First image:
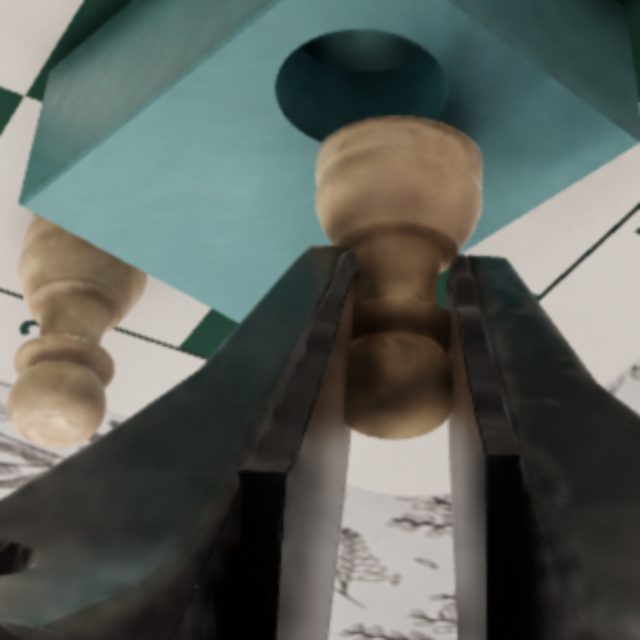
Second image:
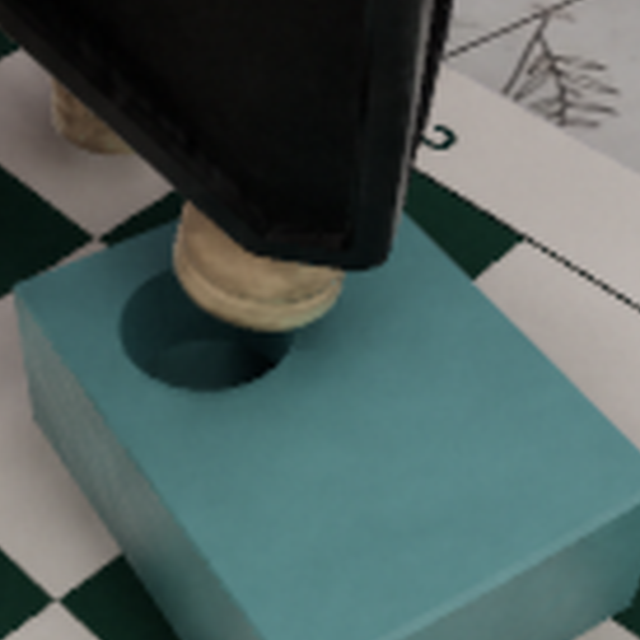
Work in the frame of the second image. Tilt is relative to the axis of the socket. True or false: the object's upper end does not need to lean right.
true

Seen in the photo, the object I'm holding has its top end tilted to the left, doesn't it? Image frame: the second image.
No

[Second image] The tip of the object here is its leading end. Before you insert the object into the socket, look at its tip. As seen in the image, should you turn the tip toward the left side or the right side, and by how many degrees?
The right side, 9 degrees

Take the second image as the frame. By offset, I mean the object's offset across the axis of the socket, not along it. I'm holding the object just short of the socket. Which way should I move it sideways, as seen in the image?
Left.

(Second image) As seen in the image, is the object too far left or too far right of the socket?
Too far right

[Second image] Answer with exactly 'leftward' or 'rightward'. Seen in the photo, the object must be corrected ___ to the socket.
leftward

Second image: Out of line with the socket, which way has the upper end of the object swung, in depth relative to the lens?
Toward the lens

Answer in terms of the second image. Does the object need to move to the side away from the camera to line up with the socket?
No

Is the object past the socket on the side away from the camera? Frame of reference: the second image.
Yes
